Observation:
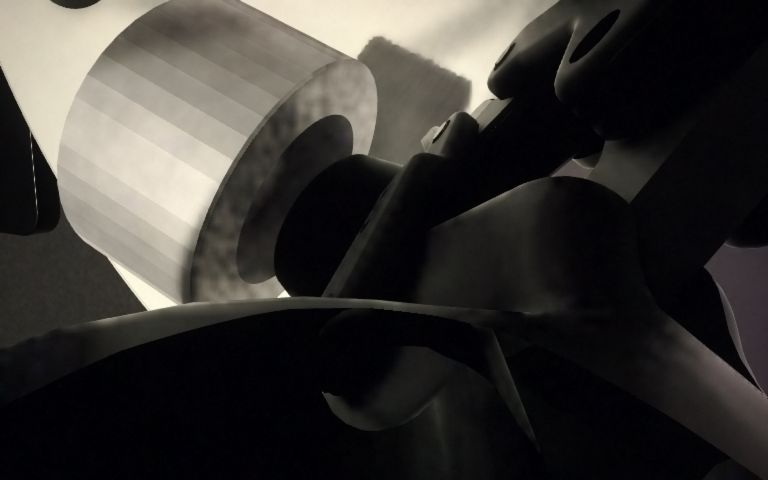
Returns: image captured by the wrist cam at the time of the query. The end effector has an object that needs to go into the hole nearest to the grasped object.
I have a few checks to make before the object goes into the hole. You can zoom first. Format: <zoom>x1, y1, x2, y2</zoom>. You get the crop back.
<zoom>160, 80, 450, 370</zoom>
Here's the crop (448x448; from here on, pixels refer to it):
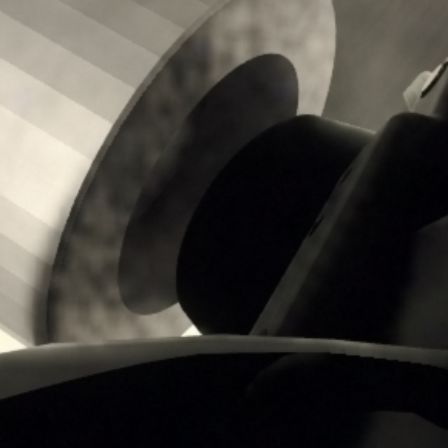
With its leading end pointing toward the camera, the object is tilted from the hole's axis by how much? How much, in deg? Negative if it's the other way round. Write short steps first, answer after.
If it were straight, the object would be seen about 73° from end-on
It's seen about 62° from end-on
Its back end leans 73 - 62 = 11° toward the camera, so its leading end points away from the camera
=> -11
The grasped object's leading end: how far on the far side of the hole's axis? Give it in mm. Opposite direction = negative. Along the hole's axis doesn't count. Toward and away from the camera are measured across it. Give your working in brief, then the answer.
Leading end at [261, 220], hole at [218, 189]
Gap along the axis ≈ 9.8 mm
Pushed straight in, it lands at [221, 196]
Its miss has a component of 6.3 px away from the camera
Scale that way ≈ 1.84 px/mm
Offset = 6.3 / 1.84 = 3.4 mm
=> 3.4
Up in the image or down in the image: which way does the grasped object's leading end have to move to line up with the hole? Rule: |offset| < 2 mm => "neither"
neither
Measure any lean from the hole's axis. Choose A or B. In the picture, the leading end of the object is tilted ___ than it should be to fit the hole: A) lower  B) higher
B
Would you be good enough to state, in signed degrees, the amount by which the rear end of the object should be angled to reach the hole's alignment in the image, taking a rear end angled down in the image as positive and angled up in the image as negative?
-3°
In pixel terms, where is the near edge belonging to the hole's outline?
[160, 154]
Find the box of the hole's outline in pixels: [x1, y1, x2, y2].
[118, 53, 298, 314]
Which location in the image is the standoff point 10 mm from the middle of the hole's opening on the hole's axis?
[260, 214]
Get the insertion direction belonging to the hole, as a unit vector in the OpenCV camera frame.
[-0.85, -0.50, 0.18]
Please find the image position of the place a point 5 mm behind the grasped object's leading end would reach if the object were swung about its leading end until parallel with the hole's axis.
[282, 232]
